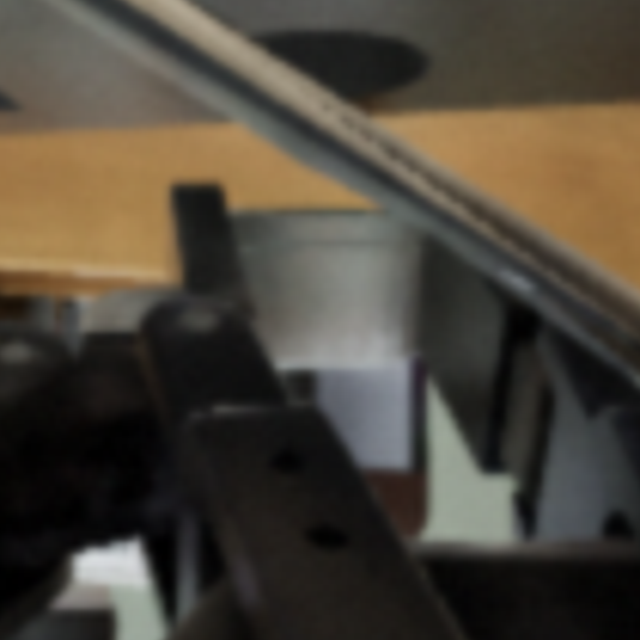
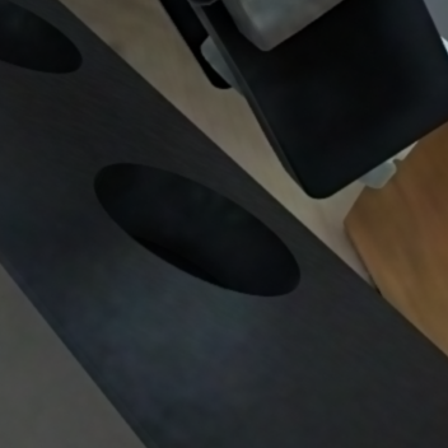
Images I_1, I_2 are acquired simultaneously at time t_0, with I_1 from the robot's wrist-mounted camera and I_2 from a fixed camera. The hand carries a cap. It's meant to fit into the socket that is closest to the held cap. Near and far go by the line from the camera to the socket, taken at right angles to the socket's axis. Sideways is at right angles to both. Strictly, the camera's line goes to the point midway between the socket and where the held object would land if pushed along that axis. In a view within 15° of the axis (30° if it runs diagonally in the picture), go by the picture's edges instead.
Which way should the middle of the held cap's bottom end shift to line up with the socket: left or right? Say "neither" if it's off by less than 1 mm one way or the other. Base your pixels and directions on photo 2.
Left

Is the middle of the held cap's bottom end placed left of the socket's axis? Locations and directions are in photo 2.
No

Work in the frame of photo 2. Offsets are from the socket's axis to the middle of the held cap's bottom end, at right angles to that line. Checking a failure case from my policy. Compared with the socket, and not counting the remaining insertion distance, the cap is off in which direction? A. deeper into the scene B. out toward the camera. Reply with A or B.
A

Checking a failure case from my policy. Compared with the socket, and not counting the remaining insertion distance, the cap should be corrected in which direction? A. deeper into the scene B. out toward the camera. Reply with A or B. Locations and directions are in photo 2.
B

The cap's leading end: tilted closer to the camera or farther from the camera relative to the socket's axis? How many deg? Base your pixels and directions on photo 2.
Closer, 9°

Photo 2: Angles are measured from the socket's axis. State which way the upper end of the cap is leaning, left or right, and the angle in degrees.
Right, 10 degrees
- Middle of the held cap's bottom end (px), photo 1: (311, 211)
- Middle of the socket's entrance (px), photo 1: (310, 69)
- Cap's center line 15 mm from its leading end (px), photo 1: (310, 321)
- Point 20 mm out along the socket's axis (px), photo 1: (309, 214)
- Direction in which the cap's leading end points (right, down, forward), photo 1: [0.01, -1.00, -0.03]
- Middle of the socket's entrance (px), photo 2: (197, 226)
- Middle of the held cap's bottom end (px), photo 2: (289, 116)
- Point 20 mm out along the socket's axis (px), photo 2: (267, 101)
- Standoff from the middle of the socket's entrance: 18.6 mm
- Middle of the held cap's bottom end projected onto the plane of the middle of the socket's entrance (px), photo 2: (224, 230)
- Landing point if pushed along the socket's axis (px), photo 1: (312, 80)
